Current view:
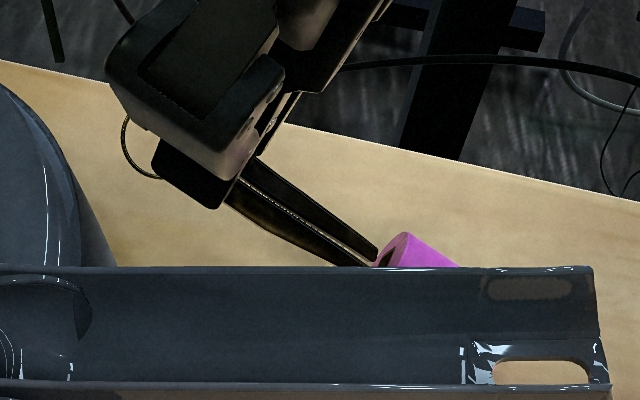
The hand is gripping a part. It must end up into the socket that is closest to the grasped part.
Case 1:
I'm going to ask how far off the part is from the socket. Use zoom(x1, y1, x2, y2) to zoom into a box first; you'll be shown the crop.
zoom(240, 160, 430, 350)
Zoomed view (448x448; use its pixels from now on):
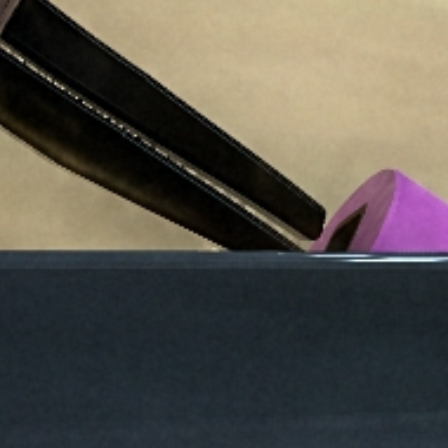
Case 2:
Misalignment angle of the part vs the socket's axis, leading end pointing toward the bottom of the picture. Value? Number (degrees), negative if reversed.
1
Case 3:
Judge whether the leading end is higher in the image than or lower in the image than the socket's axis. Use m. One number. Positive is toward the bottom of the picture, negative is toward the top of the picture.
0.000
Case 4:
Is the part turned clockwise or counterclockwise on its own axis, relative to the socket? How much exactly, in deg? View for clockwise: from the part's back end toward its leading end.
Clockwise, 22°
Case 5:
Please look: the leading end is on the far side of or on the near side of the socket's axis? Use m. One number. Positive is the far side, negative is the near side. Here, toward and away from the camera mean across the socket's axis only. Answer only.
0.002
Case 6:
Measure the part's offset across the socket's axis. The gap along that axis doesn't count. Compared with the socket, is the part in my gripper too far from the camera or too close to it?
It's too far from the camera.
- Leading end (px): (310, 253)
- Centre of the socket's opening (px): (327, 267)
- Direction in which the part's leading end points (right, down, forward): [0.82, 0.55, 0.16]
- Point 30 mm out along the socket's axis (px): (118, 131)
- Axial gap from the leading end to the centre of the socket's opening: 0.002 m
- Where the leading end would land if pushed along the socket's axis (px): (325, 263)
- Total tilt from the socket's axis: 1°
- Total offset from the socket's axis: 0.002 m
